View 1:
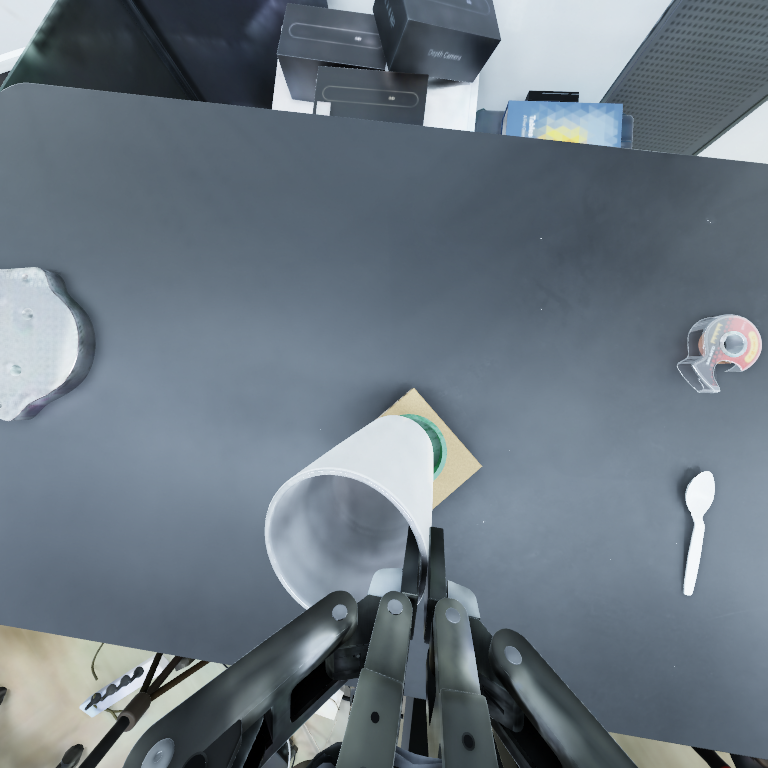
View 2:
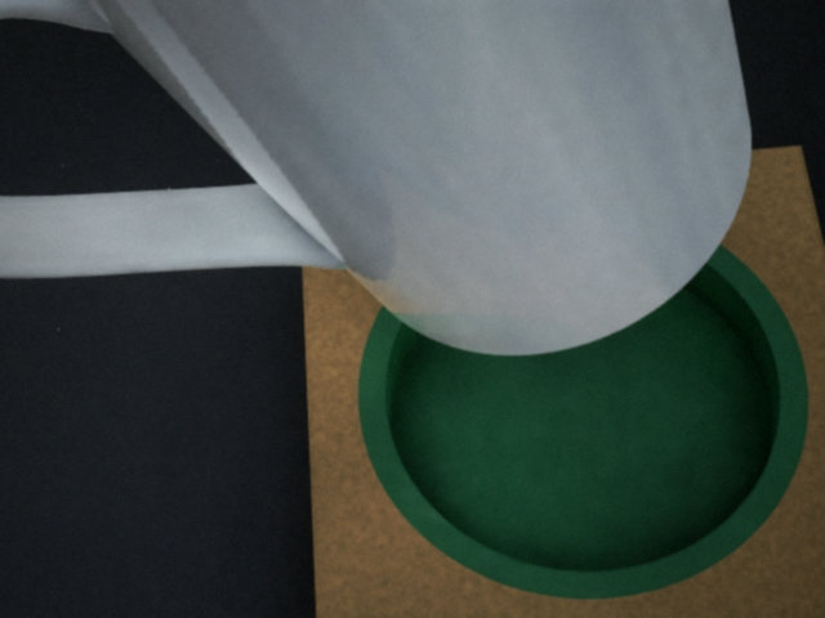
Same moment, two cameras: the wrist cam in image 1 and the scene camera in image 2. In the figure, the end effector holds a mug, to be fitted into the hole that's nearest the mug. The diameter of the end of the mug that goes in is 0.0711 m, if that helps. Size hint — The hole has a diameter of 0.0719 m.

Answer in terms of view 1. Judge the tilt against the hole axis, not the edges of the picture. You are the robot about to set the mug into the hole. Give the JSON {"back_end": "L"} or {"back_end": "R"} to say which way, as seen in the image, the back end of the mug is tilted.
{"back_end": "L"}
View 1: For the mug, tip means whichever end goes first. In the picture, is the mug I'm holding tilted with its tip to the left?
No
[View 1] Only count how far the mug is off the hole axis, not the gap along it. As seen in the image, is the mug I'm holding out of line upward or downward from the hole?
upward
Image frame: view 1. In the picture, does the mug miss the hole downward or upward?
It misses upward in the picture.
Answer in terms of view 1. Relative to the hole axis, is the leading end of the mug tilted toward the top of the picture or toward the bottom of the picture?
up
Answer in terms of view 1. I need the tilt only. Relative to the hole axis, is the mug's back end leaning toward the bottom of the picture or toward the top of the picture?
down
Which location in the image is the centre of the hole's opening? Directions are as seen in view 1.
[409, 451]
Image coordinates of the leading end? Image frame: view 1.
[395, 450]
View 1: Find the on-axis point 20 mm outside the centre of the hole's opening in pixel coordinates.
[410, 455]
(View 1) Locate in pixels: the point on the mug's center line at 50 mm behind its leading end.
[381, 476]
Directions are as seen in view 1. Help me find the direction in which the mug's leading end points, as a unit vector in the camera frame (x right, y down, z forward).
[0.25, -0.14, 0.96]
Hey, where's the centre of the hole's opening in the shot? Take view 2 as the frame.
[580, 386]
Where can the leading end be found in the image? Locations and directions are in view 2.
[542, 171]
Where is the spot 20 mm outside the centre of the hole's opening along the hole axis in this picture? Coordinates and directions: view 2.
[583, 333]
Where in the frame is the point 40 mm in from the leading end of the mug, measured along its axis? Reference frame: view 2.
[465, 26]
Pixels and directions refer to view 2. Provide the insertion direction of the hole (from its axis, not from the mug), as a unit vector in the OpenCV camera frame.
[0.06, 0.50, 0.86]
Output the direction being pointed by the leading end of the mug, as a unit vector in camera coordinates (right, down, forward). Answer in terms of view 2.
[0.35, 0.46, 0.82]
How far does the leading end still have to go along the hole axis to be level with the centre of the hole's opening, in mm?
45 mm
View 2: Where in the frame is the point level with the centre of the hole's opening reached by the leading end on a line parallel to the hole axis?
[541, 306]
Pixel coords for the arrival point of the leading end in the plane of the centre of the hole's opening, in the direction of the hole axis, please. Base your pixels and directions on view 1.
[395, 442]
